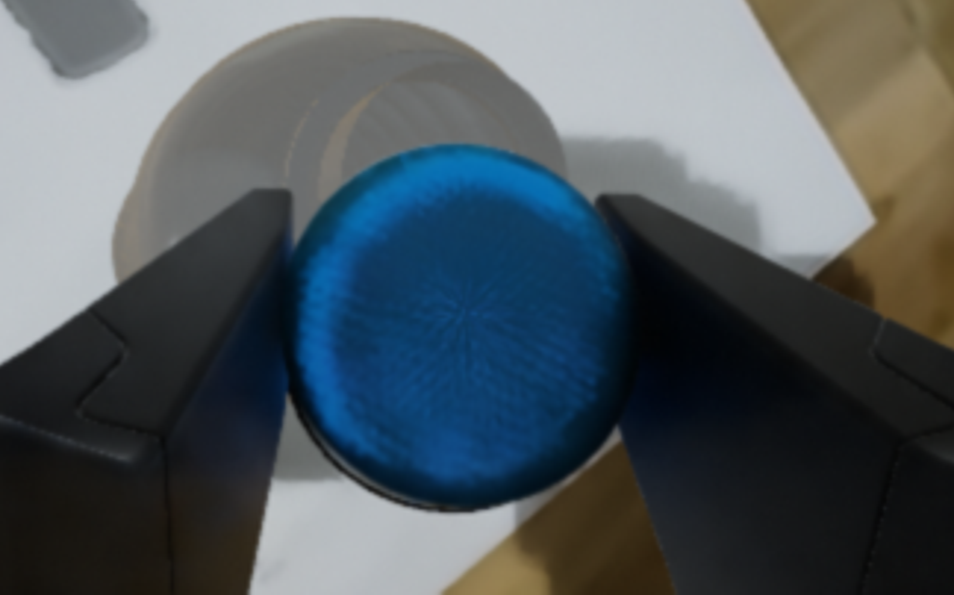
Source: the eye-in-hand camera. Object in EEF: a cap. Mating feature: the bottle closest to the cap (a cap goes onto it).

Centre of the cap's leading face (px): (443, 340)
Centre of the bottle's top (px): (458, 180)
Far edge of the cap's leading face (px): (605, 345)
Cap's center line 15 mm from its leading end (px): (464, 314)
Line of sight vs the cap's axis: 11°
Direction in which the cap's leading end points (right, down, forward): [-0.05, 0.33, 0.94]
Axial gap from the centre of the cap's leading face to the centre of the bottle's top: 8 mm
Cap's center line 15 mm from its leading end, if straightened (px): (507, 359)

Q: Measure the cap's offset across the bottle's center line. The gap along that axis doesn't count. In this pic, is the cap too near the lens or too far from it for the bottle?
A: Too near

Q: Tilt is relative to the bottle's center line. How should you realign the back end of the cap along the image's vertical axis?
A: Tilt it down

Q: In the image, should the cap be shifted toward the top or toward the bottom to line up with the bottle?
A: Toward the top

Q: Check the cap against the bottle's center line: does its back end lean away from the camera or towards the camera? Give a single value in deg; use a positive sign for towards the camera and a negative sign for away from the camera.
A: 15

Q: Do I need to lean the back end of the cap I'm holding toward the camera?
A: No.
